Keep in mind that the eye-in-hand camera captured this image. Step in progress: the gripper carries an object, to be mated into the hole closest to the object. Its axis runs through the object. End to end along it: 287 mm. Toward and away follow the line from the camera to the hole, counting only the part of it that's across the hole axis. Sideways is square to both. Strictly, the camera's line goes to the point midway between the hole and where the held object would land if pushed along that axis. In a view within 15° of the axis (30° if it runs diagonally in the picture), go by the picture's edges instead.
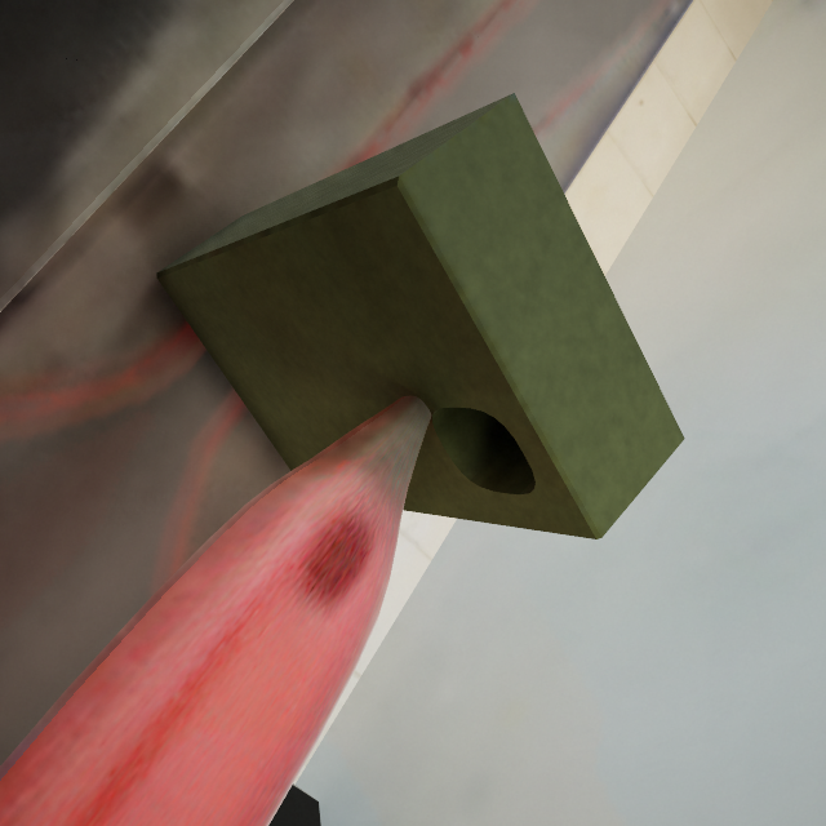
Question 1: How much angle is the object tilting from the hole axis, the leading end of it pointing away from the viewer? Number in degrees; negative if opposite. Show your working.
If it were straight, the object would be seen about 62° from end-on
It's seen about 56° from end-on
Its tail end leans 62 - 56 = 6° toward the viewer, so its leading end points away from the viewer
Final answer: 6
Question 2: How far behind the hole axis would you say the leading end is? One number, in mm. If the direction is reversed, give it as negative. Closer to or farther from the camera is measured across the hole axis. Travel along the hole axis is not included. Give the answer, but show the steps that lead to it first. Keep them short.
Leading end at [415, 407], hole at [482, 451]
Gap along the axis ≈ 0.5 mm
Pushed straight in, it lands at [417, 405]
Its miss has a component of 14.5 px away from the viewer
Scale that way ≈ 3.91 px/mm
Offset = 14.5 / 3.91 = 3.7 mm
Final answer: 3.7
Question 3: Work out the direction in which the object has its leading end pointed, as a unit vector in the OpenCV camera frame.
[0.51, -0.66, 0.55]
